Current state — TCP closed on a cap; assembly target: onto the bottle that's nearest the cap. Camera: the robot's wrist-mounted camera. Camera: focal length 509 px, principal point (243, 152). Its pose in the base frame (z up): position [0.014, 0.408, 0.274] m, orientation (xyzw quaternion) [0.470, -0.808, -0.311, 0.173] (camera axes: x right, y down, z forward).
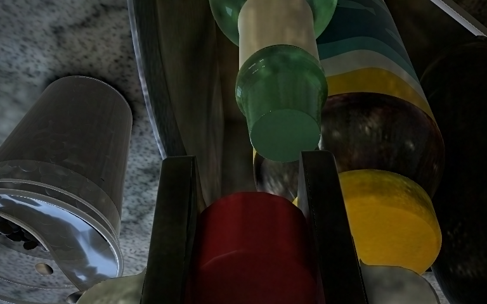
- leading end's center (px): (251, 234)
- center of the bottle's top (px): (285, 136)
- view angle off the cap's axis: 47 degrees
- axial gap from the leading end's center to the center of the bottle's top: 32.9 mm
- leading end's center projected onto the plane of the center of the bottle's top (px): (251, 129)
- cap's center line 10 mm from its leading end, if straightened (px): (251, 277)
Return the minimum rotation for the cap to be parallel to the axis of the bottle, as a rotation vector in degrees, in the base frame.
[-3, -3, 0]
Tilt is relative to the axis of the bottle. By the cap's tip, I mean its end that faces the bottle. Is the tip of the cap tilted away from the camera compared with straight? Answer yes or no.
yes
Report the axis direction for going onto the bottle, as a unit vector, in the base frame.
[0.00, 0.00, -1.00]
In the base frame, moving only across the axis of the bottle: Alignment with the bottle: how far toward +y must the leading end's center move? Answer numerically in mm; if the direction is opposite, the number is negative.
-6.1
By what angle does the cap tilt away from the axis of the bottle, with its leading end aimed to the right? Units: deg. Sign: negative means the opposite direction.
-1
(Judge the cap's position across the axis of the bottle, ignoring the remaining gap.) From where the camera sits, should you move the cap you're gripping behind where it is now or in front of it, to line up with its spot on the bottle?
Behind
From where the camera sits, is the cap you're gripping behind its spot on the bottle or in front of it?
In front
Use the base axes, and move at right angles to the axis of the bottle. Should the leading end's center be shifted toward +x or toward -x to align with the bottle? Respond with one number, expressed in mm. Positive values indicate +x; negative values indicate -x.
-6.1
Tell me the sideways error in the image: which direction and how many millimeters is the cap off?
Left, 8.2 mm
